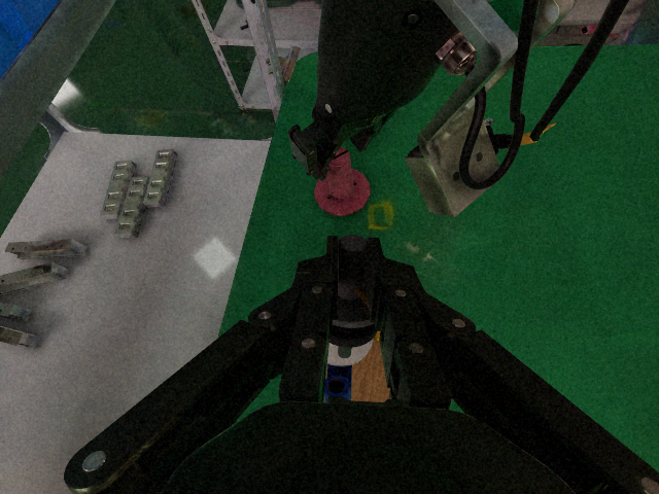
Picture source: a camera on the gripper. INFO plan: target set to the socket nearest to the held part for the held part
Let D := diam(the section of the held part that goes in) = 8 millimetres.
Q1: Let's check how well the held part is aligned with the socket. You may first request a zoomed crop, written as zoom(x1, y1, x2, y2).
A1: zoom(280, 300, 390, 410)
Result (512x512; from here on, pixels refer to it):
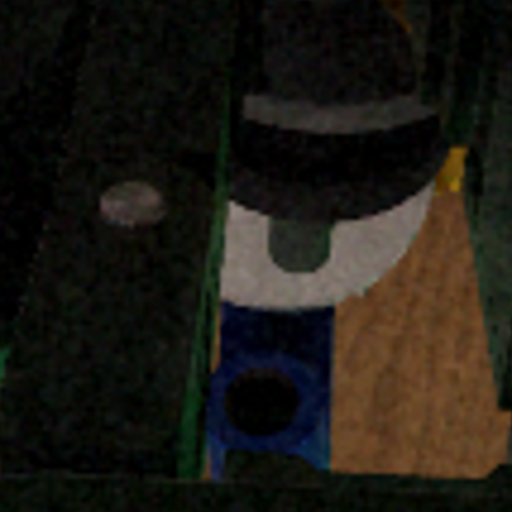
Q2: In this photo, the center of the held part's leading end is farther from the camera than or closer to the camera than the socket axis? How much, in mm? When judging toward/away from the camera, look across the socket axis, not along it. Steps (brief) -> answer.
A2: Leading end at (298, 252), socket at (261, 401)
Gap along the axis ≈ 33.1 mm
Pushed straight in, it lands at (308, 395)
Its miss has a component of 2.2 px farther from the camera
Scale that way ≈ 6.66 px/mm
Offset = 2.2 / 6.66 = 0.3 mm
So: 0.3 mm farther
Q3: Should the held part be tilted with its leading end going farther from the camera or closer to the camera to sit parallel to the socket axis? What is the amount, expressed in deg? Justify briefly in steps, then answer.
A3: If it were straight, the held part would be seen about 35° from end-on
It's seen about 39° from end-on
Its back end leans 39 - 35 = 4° farther from the camera, so its leading end points closer to the camera
So: 4° farther
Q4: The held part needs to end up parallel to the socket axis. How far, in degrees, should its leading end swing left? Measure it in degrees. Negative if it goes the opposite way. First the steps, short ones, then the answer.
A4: Leading end at (298, 252)
30 mm back along its center line: (312, 83)
If it were straight, that would be at (288, 96)
The difference has a component of 25.9 px right
At about 8.61 px/mm, that's 25.9 / 8.61 = 3.0 mm
Its back end leans asin(3.0 / 30) = 6° that way, so its leading end points left
So: -6
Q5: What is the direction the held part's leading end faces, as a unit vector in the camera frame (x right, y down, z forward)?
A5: [-0.03, 0.83, 0.55]
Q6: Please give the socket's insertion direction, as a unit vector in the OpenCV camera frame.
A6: [0.07, 0.79, 0.60]
